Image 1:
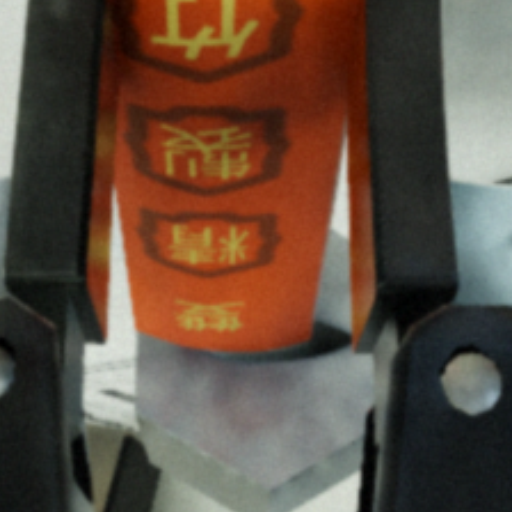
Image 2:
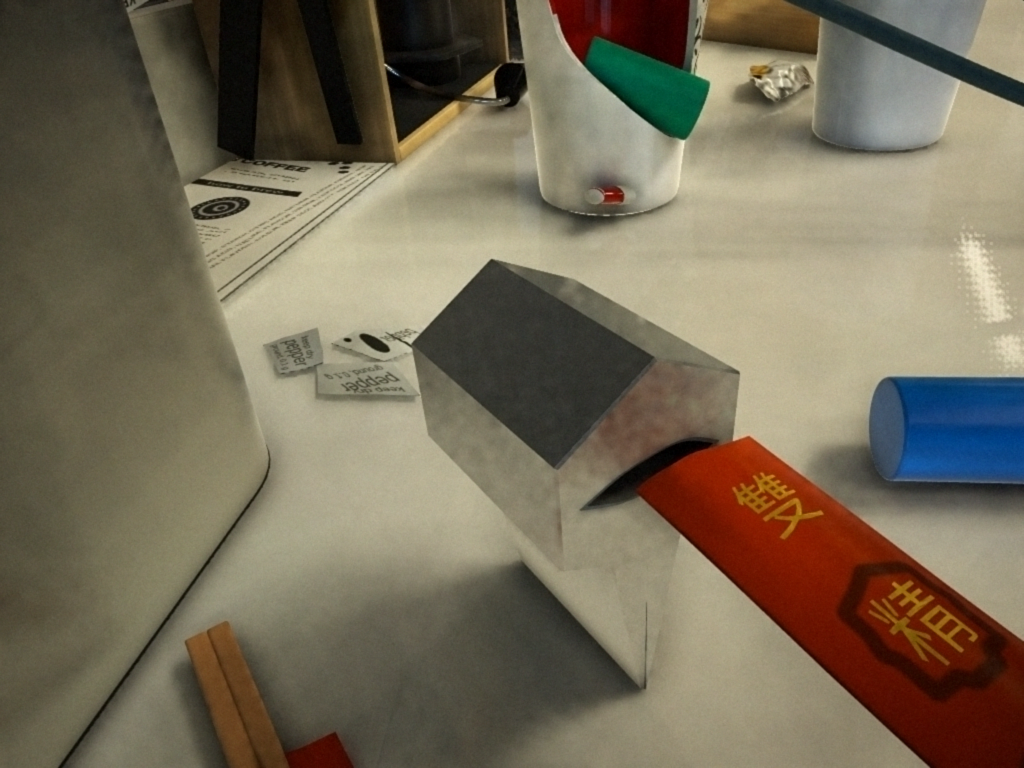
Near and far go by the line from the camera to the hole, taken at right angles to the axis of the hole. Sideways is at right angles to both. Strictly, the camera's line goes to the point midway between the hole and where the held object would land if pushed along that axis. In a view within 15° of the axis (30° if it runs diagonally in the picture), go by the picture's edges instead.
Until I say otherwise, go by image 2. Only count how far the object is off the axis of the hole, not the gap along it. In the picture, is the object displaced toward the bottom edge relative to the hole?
No
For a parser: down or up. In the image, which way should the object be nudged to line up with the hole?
down
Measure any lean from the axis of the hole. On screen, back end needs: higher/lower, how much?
Higher, 4°
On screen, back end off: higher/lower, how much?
Lower, 4°
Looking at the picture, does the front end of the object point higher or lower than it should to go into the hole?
higher
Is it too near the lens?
No
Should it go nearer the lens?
Yes
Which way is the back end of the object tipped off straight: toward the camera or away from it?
The back end is tipped away from the camera.
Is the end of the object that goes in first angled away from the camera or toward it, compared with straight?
toward
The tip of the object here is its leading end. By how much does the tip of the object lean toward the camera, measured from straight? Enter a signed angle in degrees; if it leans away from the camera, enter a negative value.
4°
